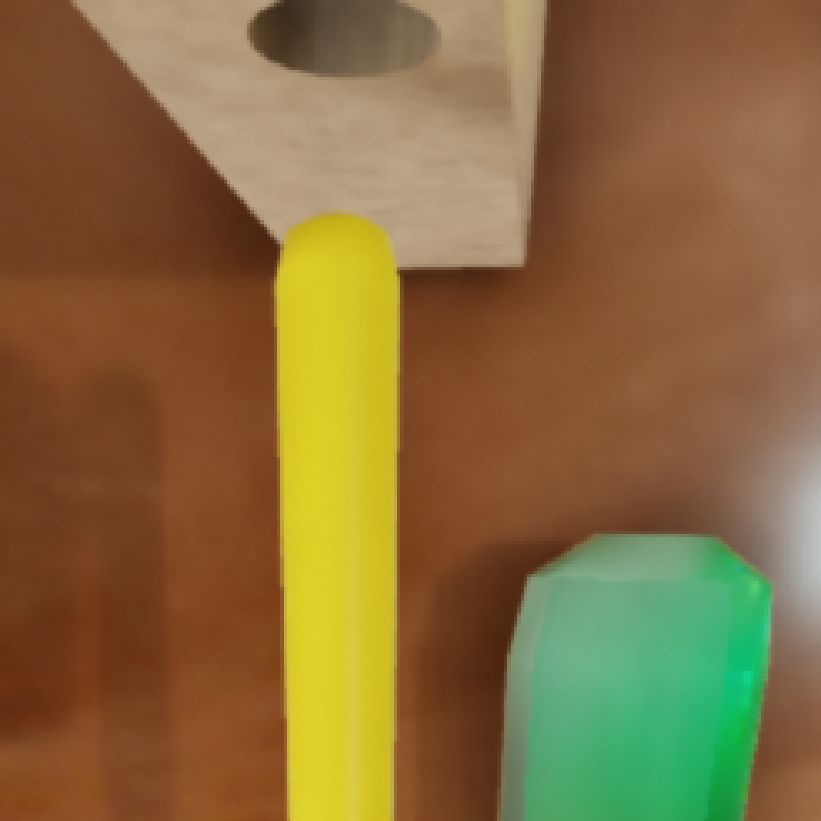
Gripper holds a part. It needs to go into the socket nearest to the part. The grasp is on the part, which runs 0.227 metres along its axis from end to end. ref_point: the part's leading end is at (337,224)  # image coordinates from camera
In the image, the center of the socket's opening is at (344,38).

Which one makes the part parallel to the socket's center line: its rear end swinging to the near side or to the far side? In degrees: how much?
far side, 5 degrees
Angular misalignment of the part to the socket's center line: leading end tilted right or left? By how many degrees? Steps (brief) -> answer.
Leading end at (337,224)
20 mm back along its center line: (336,574)
If it were straight, that would be at (332,574)
The difference has a component of 3.7 px right
At about 13.99 px/mm, that's 3.7 / 13.99 = 0.3 mm
Its rear end leans asin(0.3 / 20) = 1° that way, so its leading end points left
Final answer: left, 1 degree
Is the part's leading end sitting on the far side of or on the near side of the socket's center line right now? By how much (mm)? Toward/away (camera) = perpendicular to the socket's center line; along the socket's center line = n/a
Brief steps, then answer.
Leading end at (337,224), socket at (344,38)
Gap along the axis ≈ 8.0 mm
Pushed straight in, it lands at (339,54)
Its miss has a component of 15.5 px to the far side
Scale that way ≈ 7.47 px/mm
Offset = 15.5 / 7.47 = 2.1 mm
Final answer: far side, 2.1 mm
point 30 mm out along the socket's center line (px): (335,606)
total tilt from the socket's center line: 5 degrees
